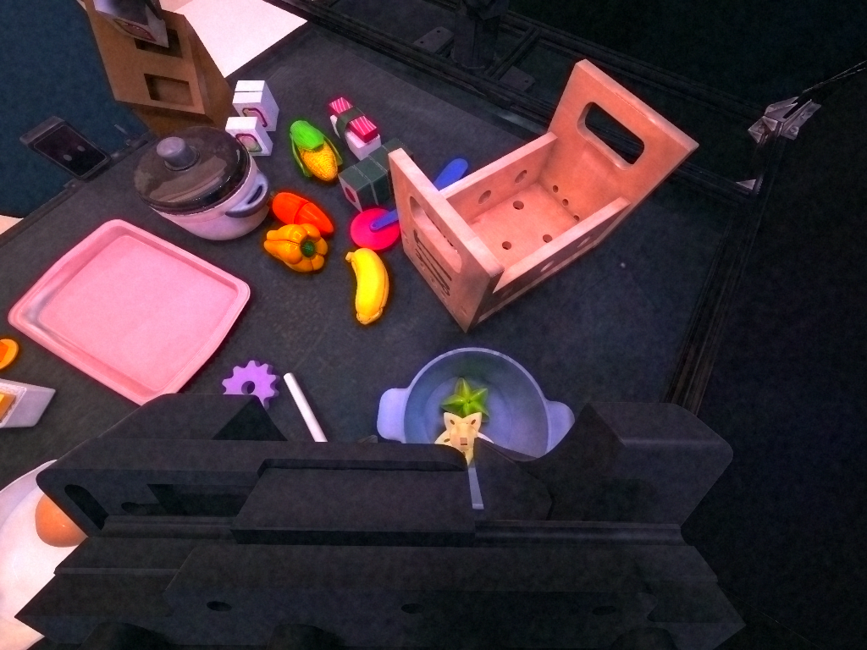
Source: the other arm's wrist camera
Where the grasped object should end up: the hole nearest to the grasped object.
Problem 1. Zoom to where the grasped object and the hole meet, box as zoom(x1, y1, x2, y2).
zoom(100, 0, 220, 120)
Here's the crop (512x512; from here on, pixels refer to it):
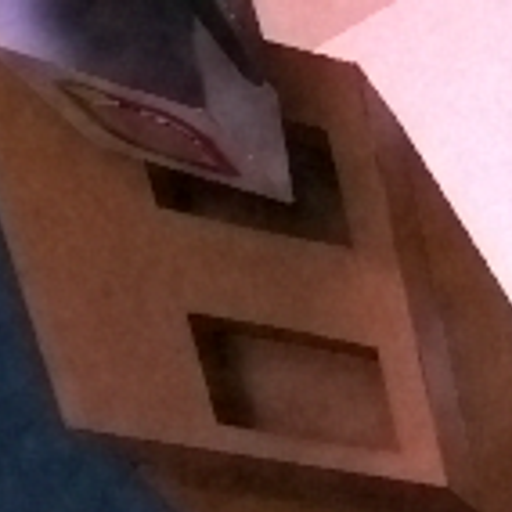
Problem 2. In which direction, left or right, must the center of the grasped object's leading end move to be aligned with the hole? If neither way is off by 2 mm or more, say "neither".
Right
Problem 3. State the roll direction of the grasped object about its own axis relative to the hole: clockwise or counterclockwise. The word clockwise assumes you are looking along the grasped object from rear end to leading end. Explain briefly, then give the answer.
Across its leading end, its midline runs from [178, 62] to [198, 175]
Matched to the hole, that would run from [173, 61] to [203, 177]
So it's rolled about 5° clockwise
Final answer: Clockwise
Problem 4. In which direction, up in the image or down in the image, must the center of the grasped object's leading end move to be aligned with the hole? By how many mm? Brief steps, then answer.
Leading end at [188, 119], hole at [242, 167]
Gap along the axis ≈ 3.3 mm
Pushed straight in, it lands at [196, 128]
Its miss has a component of 35.4 px up in the image
Scale that way ≈ 5.74 px/mm
Offset = 35.4 / 5.74 = 6.2 mm
Final answer: Down, 6.2 mm
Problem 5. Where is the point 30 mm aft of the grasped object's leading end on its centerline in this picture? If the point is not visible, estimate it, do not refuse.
[104, 33]
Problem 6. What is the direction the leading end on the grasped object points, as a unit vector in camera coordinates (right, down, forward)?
[-0.35, -0.35, 0.87]
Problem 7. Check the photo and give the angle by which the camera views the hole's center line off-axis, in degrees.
26°
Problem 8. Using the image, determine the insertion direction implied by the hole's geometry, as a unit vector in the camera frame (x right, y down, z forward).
[-0.35, -0.37, 0.86]
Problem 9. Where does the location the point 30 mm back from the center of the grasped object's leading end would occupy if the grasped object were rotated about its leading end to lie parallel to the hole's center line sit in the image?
[106, 37]
